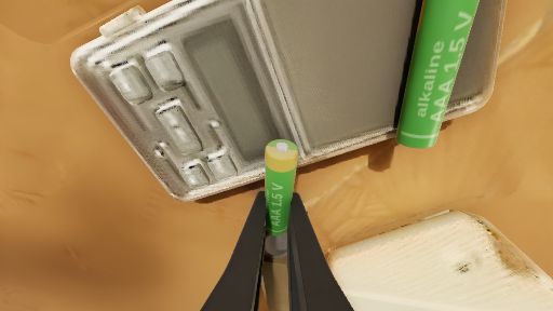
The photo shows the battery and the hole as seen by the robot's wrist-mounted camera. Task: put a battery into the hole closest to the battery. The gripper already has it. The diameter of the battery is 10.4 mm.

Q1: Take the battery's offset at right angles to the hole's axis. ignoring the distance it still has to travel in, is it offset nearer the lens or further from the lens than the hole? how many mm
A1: further from the lens, 4 mm

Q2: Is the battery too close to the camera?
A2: No.

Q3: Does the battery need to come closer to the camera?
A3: Yes.

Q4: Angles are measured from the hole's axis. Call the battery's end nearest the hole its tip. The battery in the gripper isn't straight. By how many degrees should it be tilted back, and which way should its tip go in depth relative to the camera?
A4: 11°, tip toward the camera

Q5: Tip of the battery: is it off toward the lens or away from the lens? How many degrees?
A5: Away from the lens, 11°

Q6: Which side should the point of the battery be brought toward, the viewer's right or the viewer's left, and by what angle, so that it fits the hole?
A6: The viewer's right, 5°
